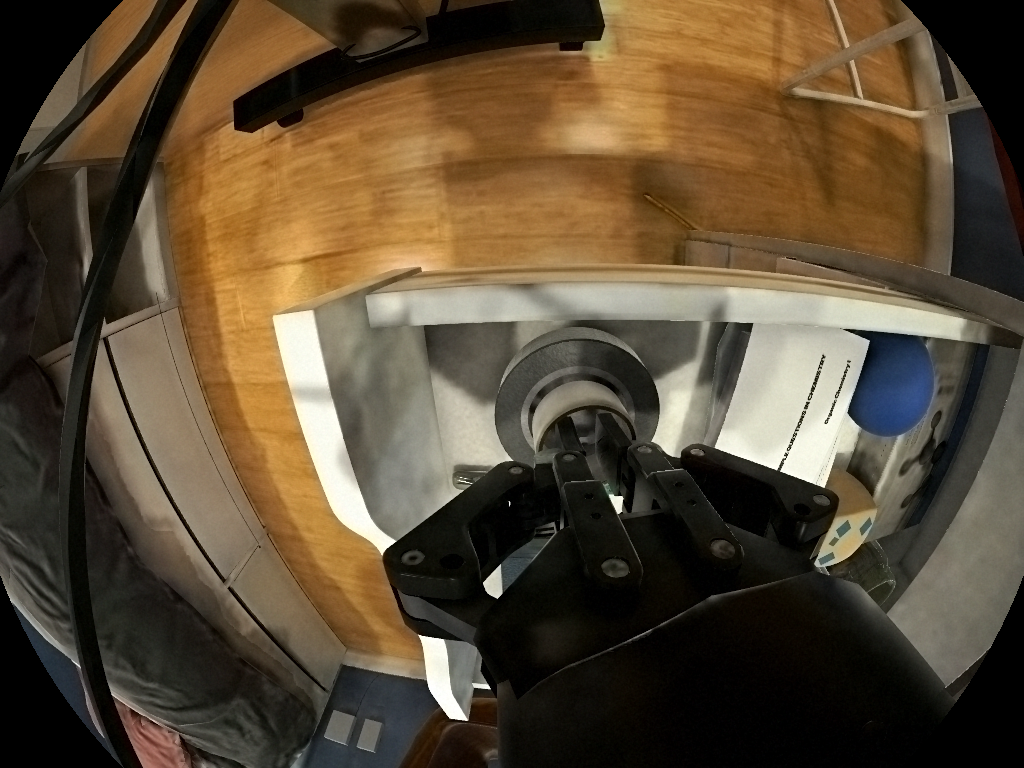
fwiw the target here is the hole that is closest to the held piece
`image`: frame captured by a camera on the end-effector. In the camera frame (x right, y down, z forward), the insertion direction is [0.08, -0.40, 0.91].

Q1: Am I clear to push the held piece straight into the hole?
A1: No. Swing the held piece's tail end 6 deg left, pivoting on its leading end. Then push it straight in.
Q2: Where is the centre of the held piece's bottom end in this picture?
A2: [578, 424]
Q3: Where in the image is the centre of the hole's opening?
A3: [578, 420]
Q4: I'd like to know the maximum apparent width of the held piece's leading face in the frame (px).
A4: 93 px
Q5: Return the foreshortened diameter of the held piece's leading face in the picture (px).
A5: 80 px
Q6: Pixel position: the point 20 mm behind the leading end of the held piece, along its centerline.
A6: [587, 446]
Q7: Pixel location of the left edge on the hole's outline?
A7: [528, 427]
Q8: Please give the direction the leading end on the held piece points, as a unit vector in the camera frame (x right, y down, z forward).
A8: [-0.02, -0.39, 0.92]
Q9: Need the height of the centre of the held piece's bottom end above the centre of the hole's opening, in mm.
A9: 3 mm
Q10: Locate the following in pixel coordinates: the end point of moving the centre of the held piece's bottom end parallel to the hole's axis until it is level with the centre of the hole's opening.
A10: [578, 421]
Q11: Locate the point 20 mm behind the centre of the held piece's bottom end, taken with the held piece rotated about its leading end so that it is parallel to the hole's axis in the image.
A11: [582, 447]
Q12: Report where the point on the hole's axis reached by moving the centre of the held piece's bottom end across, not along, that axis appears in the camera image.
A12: [578, 422]
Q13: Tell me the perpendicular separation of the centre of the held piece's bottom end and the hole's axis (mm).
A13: 1 mm
